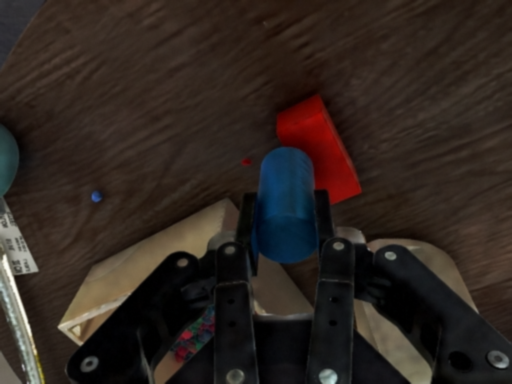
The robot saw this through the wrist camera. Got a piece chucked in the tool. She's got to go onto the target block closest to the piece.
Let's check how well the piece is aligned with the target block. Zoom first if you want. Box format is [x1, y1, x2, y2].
[130, 30, 380, 280]
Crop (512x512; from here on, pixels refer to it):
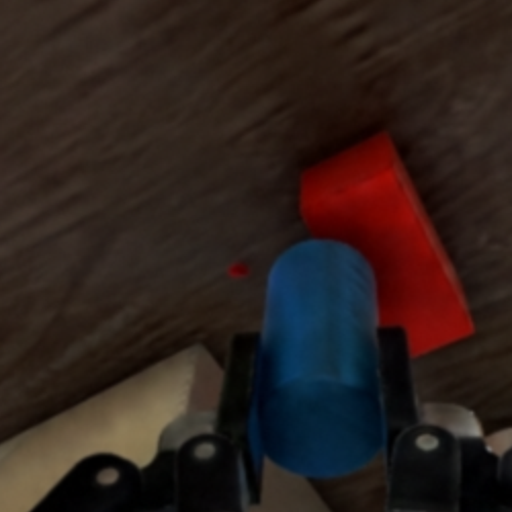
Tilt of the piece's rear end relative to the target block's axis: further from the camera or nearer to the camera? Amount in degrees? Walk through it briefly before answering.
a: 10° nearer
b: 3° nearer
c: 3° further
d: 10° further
Leading end at (321, 284)
50 mm back along its center line: (319, 402)
If it were straight, that would be at (320, 392)
The difference has a component of 10.2 px further from the camera
At about 3.55 px/mm, that's 10.2 / 3.55 = 2.9 mm
Its rear end leans asin(2.9 / 50) = 3° that way, so its leading end points nearer to the camera
=> c
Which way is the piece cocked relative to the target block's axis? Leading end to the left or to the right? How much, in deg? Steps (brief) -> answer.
Leading end at (321, 284)
50 mm back along its center line: (319, 402)
If it were straight, that would be at (320, 392)
The difference has a component of 1.5 px to the left
At about 4.41 px/mm, that's 1.5 / 4.41 = 0.3 mm
Its rear end leans asin(0.3 / 50) = 0° that way
=> 0°
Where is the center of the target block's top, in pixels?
(389, 275)
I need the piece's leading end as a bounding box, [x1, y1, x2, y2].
[268, 237, 375, 328]
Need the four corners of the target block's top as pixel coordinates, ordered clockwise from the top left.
(297, 212), (393, 166), (476, 333), (387, 369)
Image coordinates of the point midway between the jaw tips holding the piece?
(318, 359)
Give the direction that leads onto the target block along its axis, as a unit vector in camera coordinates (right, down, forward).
[0.07, -0.53, 0.84]
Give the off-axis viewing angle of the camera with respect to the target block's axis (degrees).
29
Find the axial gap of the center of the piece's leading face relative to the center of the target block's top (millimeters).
6.5
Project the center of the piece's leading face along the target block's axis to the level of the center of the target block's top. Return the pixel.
(321, 273)
